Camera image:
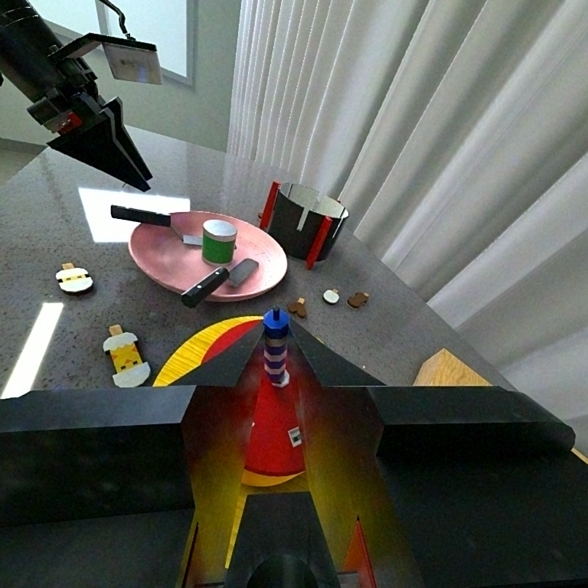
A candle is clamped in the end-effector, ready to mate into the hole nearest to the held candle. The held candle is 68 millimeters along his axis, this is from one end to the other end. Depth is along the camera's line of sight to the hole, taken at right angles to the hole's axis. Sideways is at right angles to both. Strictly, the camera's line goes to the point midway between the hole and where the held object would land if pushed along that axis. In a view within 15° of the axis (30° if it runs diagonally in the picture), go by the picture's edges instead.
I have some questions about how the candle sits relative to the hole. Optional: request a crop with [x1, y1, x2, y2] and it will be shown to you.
[240, 340, 340, 440]
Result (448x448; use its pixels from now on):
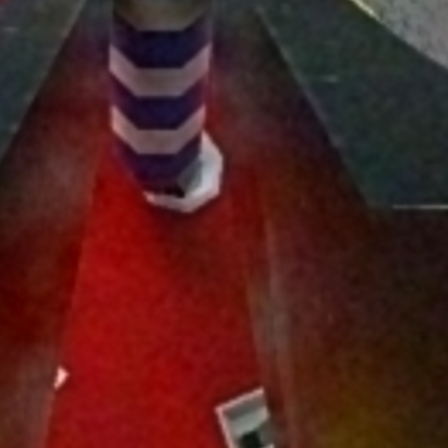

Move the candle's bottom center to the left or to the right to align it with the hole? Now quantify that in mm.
Right, 1.7 mm

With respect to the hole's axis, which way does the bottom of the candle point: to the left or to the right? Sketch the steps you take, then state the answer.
Bottom at (156, 176)
30 mm back along its center line: (159, 66)
If it were straight, that would be at (217, 69)
The difference has a component of 51.6 px to the left
At about 7.84 px/mm, that's 51.6 / 7.84 = 6.6 mm
Its tail end leans asin(6.6 / 30) = 13° that way, so its bottom points to the right
So: Right

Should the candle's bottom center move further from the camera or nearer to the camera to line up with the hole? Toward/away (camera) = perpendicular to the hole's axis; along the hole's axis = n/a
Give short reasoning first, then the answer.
Bottom at (156, 176), hole at (177, 163)
Gap along the axis ≈ 1.7 mm
Pushed straight in, it lands at (153, 181)
Its miss has a component of 28.2 px nearer to the camera
Scale that way ≈ 6.13 px/mm
Offset = 28.2 / 6.13 = 4.6 mm
So: Further

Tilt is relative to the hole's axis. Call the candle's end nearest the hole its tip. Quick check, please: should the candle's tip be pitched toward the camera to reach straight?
Yes
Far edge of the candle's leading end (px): (166, 157)
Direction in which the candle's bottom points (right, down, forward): [-0.07, 0.74, 0.67]
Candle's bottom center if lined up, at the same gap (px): (180, 158)
